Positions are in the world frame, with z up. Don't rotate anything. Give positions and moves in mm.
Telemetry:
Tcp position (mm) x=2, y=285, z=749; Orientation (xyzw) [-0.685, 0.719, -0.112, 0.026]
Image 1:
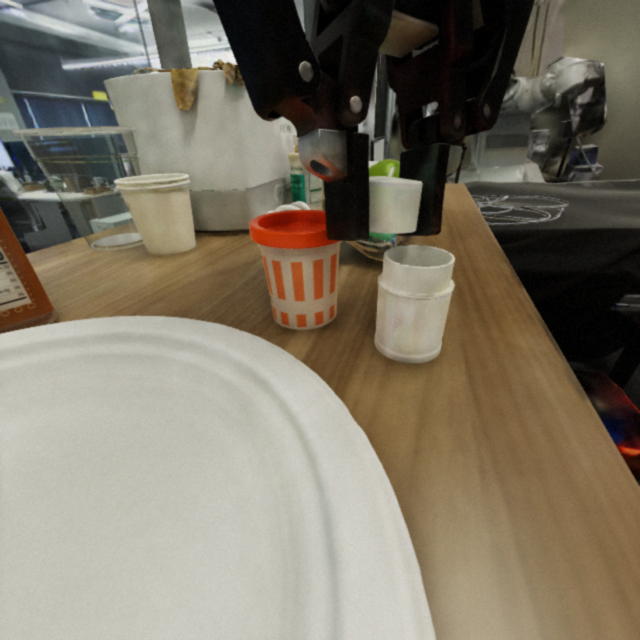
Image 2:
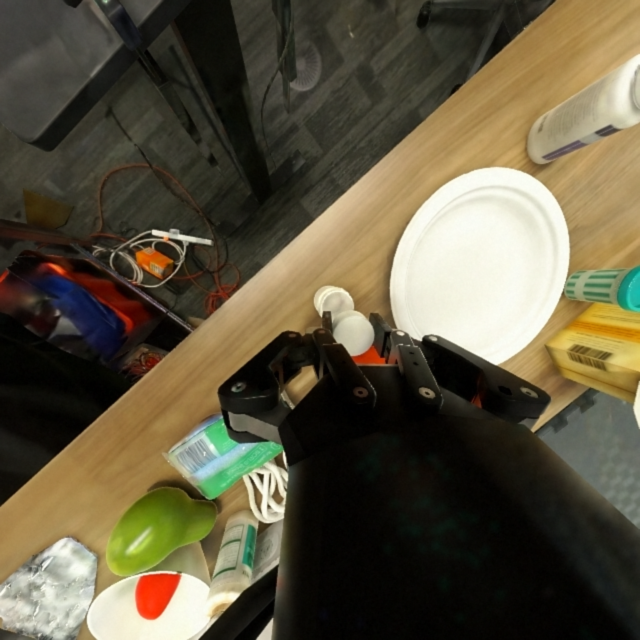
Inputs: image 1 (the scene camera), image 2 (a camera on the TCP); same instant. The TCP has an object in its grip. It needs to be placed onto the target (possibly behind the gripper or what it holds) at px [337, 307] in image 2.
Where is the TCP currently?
x=2, y=285, z=749
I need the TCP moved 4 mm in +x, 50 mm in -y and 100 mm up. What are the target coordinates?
x=6, y=235, z=849
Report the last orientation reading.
[-0.685, 0.719, -0.112, 0.026]
